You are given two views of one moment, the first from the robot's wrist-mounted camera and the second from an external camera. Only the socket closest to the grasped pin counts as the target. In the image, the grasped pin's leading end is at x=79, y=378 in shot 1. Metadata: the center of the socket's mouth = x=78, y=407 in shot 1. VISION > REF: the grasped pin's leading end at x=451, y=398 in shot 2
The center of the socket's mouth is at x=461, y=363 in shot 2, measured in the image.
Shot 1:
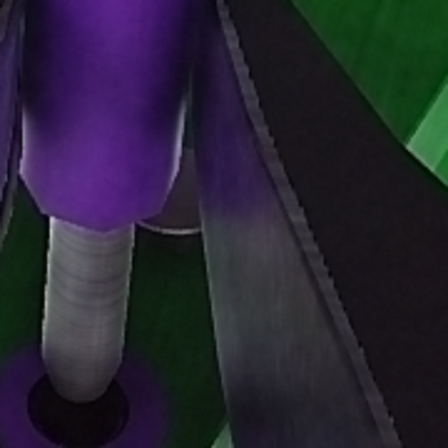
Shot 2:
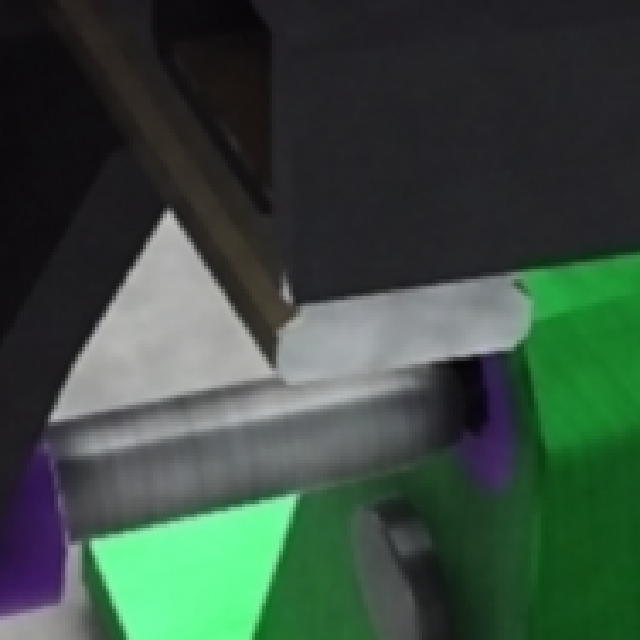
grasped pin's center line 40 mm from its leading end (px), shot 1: x=105, y=83
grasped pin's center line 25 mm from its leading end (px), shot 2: x=94, y=476
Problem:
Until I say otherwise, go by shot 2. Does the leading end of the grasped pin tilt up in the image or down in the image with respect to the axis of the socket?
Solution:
down
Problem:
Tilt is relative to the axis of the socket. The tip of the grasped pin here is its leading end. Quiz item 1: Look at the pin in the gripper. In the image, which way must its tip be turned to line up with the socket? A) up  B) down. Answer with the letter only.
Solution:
A
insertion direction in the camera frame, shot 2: [0.90, -0.31, 0.32]
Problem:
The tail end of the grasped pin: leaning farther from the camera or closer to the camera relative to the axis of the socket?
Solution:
closer
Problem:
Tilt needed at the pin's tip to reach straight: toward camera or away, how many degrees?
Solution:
Toward, 4°
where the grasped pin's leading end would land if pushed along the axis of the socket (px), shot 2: x=462, y=395
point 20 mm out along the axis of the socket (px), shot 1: x=90, y=250
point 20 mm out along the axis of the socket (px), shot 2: x=178, y=449
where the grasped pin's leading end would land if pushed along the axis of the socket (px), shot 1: x=79, y=384
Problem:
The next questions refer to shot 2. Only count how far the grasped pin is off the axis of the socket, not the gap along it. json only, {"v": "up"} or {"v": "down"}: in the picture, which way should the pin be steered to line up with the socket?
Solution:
{"v": "up"}
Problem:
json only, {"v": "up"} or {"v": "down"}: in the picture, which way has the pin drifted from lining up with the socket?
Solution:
{"v": "down"}
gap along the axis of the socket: 1 mm
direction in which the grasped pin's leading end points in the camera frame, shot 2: [0.89, -0.23, 0.39]
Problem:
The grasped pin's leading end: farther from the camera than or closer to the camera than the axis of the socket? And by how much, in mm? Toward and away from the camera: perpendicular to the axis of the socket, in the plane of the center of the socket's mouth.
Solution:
farther, 2 mm
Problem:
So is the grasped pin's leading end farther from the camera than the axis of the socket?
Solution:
yes
